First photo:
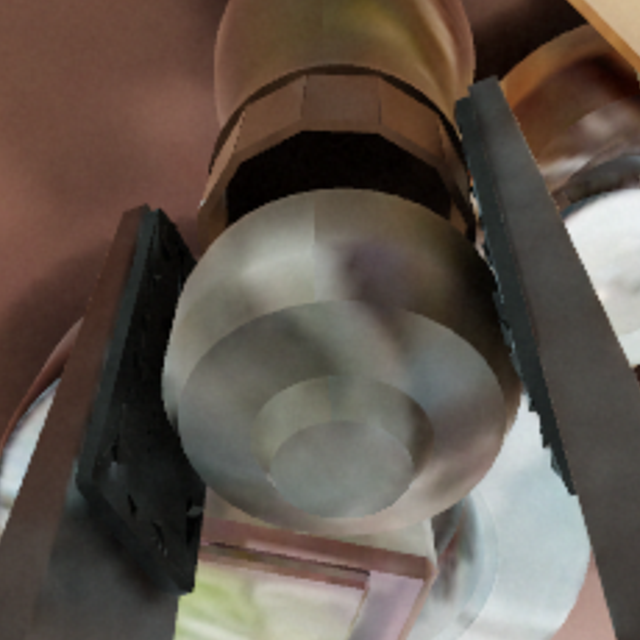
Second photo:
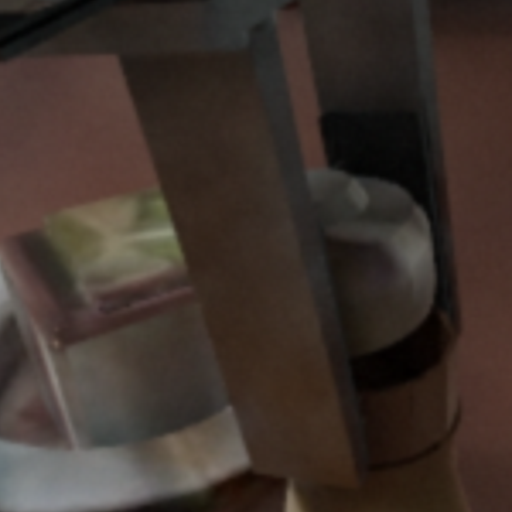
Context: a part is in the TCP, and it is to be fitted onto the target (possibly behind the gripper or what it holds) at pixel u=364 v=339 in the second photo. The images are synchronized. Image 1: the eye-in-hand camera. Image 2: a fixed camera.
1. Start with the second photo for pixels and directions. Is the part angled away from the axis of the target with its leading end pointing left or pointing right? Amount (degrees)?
Right, 4°

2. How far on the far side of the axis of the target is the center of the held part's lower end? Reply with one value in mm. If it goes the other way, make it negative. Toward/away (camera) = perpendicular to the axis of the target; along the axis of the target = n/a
5.6

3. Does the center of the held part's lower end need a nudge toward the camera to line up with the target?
Yes

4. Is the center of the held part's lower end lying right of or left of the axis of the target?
Left

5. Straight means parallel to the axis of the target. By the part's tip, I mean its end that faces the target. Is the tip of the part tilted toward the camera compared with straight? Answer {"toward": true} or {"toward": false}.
{"toward": true}
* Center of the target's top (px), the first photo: (336, 252)
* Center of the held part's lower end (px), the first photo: (342, 323)
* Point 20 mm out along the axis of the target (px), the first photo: (332, 337)
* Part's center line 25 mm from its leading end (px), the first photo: (342, 464)
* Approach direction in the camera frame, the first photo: [0.01, -0.54, 0.84]
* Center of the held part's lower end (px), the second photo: (331, 307)
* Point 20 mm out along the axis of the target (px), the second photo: (358, 250)
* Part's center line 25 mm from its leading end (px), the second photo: (311, 191)
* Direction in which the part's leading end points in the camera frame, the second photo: [0.13, 0.81, 0.57]
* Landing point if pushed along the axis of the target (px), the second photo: (332, 325)
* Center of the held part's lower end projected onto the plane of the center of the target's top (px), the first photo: (343, 305)
